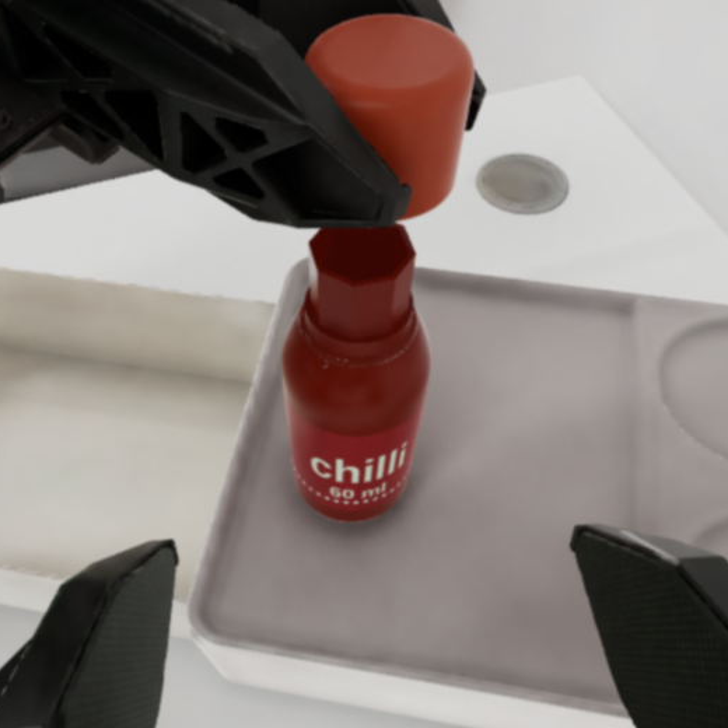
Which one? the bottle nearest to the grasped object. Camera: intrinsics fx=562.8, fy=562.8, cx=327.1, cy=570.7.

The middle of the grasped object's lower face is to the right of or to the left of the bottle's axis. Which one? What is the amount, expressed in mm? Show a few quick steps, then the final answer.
Lower end at (380, 175), bottle at (362, 248)
Gap along the axis ≈ 16.0 mm
Pushed straight on, it lands at (375, 246)
Its miss has a component of 13.1 px right
Scale that way ≈ 4.32 px/mm
Offset = 13.1 / 4.32 = 3.0 mm
Answer: 3.0 mm right

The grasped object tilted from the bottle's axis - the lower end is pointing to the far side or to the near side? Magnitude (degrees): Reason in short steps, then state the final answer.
Lower end at (380, 175)
20 mm back along its center line: (389, 53)
If it were straight, that would be at (389, 55)
The difference has a component of 1.7 px to the far side
At about 3.23 px/mm, that's 1.7 / 3.23 = 0.5 mm
Its tail end leans asin(0.5 / 20) = 1° that way, so its lower end points to the near side
Answer: 1° to the near side

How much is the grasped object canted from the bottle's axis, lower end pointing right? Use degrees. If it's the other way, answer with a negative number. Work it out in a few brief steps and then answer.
Lower end at (380, 175)
20 mm back along its center line: (389, 53)
If it were straight, that would be at (389, 55)
The difference has a component of 0.4 px left
At about 5.78 px/mm, that's 0.4 / 5.78 = 0.1 mm
Its tail end leans asin(0.1 / 20) = 0° that way
Answer: 0
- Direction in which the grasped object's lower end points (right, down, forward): [0.01, 0.42, 0.91]
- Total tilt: 1°
